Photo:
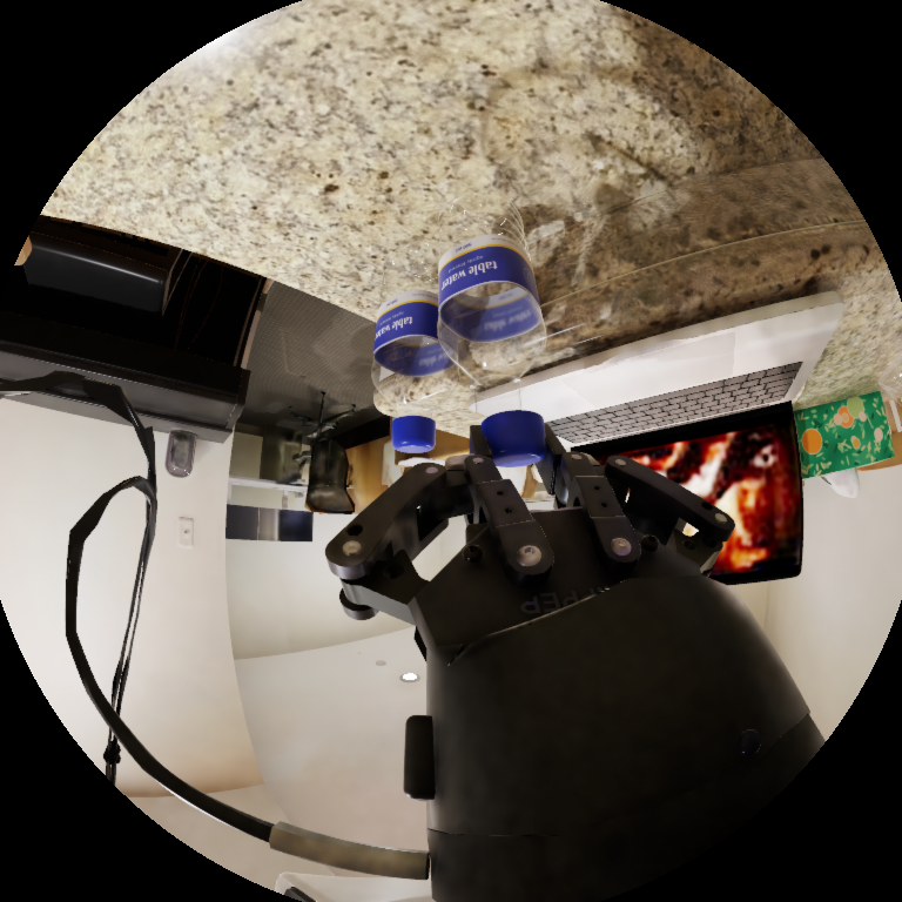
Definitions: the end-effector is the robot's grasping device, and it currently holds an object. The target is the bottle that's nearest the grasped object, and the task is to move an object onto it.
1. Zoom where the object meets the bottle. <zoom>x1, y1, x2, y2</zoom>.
<zoom>450, 350, 580, 480</zoom>
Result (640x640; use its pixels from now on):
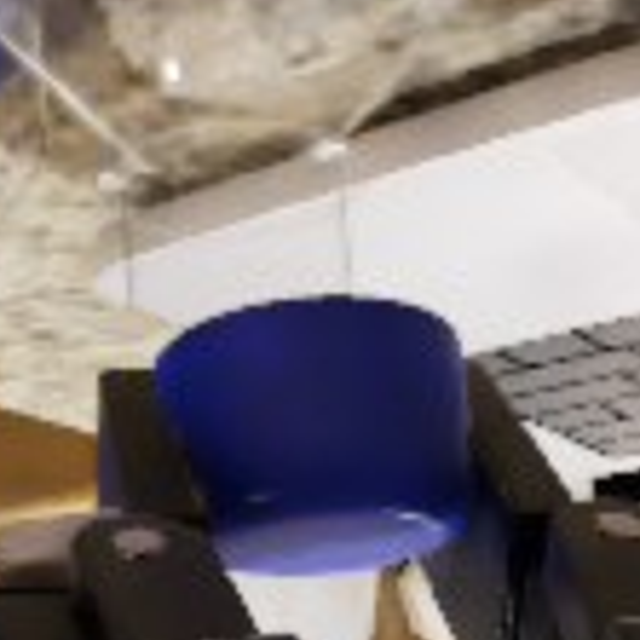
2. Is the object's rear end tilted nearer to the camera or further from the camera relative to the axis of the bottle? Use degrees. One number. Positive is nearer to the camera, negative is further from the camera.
4
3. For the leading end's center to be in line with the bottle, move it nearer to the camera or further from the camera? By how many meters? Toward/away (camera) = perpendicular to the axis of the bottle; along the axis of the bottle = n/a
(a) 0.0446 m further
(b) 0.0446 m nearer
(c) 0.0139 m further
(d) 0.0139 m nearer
c
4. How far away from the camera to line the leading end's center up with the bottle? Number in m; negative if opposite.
0.0139
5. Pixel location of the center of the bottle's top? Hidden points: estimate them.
(240,301)
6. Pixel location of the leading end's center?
(307,355)
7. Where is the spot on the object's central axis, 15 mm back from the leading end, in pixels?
(320,497)
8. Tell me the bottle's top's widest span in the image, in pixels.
224
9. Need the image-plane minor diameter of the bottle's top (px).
75
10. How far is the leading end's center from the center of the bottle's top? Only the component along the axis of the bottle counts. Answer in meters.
0.0112 m
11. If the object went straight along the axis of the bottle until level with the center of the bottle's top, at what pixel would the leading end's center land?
(299,252)
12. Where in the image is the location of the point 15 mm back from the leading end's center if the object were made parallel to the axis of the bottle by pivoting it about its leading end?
(316,500)
